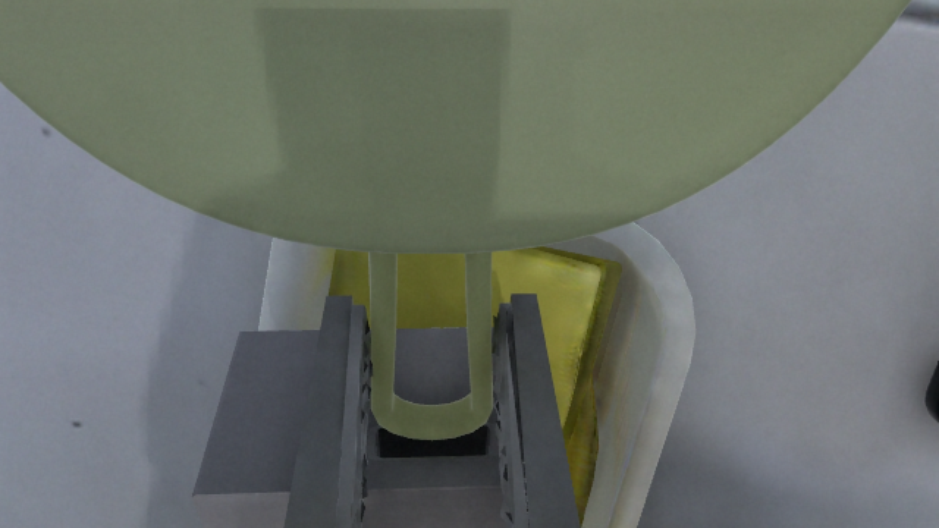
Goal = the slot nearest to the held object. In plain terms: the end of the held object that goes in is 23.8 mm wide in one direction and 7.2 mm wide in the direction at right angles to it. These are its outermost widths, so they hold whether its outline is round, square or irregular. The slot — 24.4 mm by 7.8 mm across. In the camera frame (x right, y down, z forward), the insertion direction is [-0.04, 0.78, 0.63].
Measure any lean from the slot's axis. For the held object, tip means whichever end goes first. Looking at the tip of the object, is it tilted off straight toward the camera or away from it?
Away

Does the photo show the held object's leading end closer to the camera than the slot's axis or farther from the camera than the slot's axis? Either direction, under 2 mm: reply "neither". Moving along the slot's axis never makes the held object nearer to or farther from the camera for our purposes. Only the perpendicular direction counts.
neither

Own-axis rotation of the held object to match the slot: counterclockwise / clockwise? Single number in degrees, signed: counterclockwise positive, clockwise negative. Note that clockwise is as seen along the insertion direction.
1.2

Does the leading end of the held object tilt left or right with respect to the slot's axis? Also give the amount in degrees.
Right, 0.7°
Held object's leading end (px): (432, 428)
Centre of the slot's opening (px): (433, 440)
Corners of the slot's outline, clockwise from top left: (375, 427), (489, 424), (493, 455), (373, 458)
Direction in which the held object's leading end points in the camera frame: [-0.03, 0.72, 0.69]
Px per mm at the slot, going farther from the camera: 4.0
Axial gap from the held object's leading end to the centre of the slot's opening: 3.9 mm
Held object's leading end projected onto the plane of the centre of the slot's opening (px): (432, 439)
